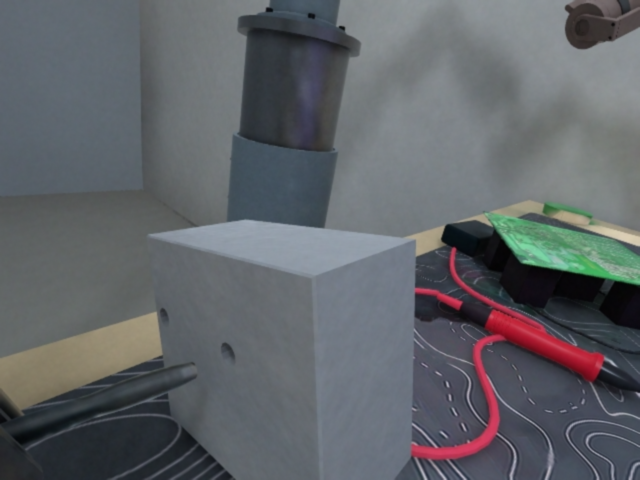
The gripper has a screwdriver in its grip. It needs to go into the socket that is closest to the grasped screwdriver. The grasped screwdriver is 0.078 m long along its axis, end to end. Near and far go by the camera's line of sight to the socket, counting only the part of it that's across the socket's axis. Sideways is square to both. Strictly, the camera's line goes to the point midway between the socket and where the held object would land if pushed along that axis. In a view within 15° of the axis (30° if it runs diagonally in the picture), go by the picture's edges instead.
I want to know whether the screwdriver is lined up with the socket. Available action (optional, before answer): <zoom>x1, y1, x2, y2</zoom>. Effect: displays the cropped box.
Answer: <zoom>50, 250, 280, 480</zoom>
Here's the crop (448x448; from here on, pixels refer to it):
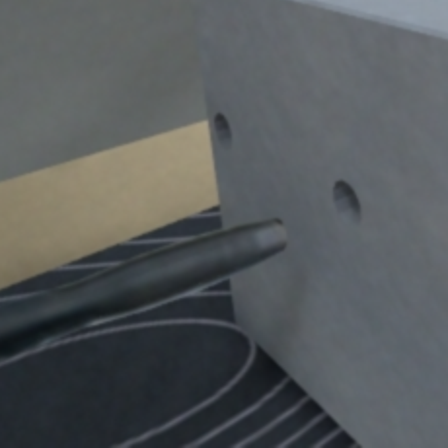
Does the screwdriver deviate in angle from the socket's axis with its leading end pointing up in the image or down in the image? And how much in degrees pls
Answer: 6 degrees down
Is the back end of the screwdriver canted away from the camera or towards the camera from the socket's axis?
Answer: towards
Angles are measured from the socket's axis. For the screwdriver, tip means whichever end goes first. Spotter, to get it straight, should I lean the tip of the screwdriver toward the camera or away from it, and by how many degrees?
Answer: Toward the camera, 6°
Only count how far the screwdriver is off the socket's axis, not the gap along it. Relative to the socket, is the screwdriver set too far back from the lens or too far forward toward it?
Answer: Too far back from the lens, 4 mm.
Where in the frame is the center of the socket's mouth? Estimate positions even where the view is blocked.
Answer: x=347, y=204
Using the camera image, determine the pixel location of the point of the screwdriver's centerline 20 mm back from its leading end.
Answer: x=134, y=284
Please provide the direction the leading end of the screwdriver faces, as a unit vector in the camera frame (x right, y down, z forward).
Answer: [0.64, -0.03, 0.77]
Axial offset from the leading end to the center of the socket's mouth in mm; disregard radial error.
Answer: 10 mm
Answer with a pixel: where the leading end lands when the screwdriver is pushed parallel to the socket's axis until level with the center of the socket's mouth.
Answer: x=334, y=207
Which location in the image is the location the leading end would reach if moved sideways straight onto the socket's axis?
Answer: x=290, y=231
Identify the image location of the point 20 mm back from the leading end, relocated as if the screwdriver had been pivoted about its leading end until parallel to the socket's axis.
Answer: x=133, y=303
